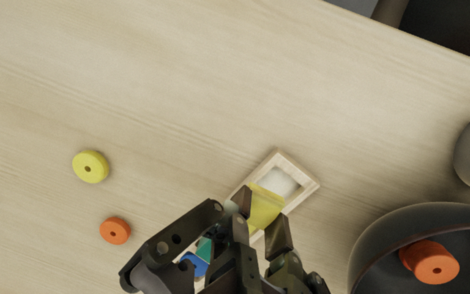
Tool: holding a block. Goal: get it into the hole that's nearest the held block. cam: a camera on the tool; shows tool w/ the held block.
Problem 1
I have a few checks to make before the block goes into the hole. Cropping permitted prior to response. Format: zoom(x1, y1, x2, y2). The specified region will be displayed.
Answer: zoom(180, 130, 340, 290)
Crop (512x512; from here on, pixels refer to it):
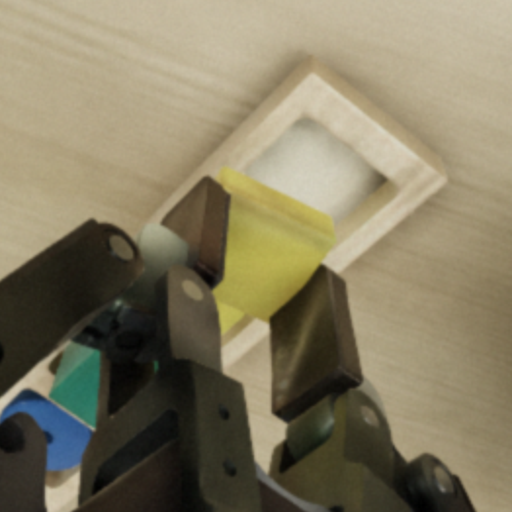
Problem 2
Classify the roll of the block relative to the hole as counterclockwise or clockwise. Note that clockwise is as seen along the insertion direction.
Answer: Counterclockwise
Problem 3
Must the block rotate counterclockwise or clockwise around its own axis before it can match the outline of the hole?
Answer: Clockwise
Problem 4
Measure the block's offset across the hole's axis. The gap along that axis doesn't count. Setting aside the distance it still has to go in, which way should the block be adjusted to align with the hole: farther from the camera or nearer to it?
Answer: Farther
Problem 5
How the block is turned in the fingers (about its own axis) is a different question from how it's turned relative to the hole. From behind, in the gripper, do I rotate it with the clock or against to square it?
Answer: with
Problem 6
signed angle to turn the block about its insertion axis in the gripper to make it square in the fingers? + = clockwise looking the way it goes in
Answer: +13°
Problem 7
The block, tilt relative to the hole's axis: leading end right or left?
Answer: Left
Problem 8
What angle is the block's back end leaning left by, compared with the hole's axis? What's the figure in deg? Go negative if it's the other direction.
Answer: -3
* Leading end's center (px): (249, 234)
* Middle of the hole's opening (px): (309, 193)
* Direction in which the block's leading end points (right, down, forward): [0.08, -0.38, 0.92]
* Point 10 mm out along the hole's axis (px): (310, 212)
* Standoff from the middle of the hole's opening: 32.7 mm
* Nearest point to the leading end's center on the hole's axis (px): (312, 261)
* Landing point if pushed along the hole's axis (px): (254, 169)
